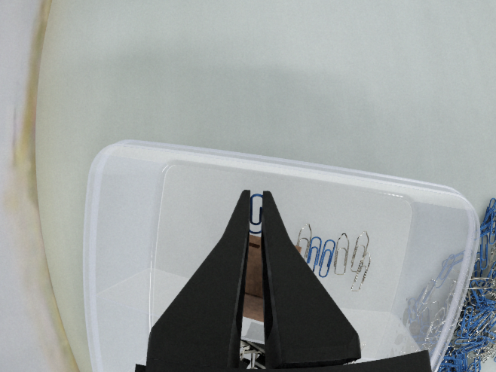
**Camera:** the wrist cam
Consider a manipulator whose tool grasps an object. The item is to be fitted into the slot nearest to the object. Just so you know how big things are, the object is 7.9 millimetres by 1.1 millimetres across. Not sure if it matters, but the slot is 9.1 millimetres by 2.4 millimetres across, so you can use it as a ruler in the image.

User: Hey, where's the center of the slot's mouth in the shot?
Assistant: (251, 244)
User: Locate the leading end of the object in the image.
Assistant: (255, 233)
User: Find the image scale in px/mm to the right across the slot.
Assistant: 1.9
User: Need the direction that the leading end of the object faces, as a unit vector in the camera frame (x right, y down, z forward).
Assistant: [-0.04, 0.78, 0.63]
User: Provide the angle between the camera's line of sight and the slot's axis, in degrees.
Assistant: 39
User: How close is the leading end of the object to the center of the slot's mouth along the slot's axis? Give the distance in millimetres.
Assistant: 14 mm
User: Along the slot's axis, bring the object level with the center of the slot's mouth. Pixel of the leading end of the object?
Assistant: (254, 250)
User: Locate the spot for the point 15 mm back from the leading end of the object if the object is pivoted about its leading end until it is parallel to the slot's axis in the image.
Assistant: (256, 212)
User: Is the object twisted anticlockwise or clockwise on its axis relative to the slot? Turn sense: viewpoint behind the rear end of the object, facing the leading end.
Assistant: Anticlockwise
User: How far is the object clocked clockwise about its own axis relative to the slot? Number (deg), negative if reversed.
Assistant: -14
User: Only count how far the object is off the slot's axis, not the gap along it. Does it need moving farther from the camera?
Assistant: Yes.
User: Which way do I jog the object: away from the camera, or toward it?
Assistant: away
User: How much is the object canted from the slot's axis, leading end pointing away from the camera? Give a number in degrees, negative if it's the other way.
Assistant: 4
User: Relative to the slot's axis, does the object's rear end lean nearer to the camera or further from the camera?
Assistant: Nearer
